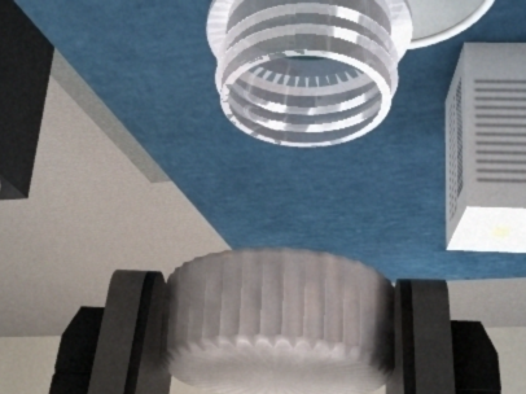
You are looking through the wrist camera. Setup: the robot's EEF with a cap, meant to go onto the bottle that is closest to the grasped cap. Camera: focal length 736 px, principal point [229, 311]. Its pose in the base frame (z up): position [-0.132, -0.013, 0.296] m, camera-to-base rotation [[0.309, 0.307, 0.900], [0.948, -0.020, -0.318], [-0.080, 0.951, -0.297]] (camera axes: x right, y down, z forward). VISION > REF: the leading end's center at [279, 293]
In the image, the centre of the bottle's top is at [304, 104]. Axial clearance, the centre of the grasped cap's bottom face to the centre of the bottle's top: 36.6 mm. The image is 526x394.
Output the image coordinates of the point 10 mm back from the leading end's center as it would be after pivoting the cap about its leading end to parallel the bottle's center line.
[276, 353]
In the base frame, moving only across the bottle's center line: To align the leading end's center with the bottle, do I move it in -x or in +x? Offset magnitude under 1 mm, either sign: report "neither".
+x
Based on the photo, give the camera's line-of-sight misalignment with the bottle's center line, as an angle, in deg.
56.7°
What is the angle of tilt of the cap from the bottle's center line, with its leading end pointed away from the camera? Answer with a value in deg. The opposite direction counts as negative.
1.4
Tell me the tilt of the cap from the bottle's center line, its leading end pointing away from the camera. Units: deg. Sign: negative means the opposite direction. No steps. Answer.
1.4
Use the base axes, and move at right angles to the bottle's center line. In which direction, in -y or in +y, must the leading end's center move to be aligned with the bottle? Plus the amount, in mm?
+y, 1.5 mm
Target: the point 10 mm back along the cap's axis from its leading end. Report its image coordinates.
[276, 352]
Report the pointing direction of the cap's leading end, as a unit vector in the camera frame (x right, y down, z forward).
[0.07, -0.94, 0.32]
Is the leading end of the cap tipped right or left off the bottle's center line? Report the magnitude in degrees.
Left, 0.7°
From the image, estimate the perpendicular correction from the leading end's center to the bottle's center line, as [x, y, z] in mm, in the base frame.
[2.9, 1.5, 0.0]
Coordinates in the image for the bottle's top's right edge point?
[390, 107]
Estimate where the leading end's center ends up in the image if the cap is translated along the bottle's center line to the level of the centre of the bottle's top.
[292, 95]
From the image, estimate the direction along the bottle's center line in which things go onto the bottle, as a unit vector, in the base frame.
[0.00, 0.00, -1.00]
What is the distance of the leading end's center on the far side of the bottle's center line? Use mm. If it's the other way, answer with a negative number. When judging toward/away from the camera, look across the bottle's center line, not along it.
-2.4
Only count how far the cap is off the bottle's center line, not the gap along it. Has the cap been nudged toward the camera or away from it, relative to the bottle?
Toward it
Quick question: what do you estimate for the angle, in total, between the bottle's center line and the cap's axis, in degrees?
1.6°
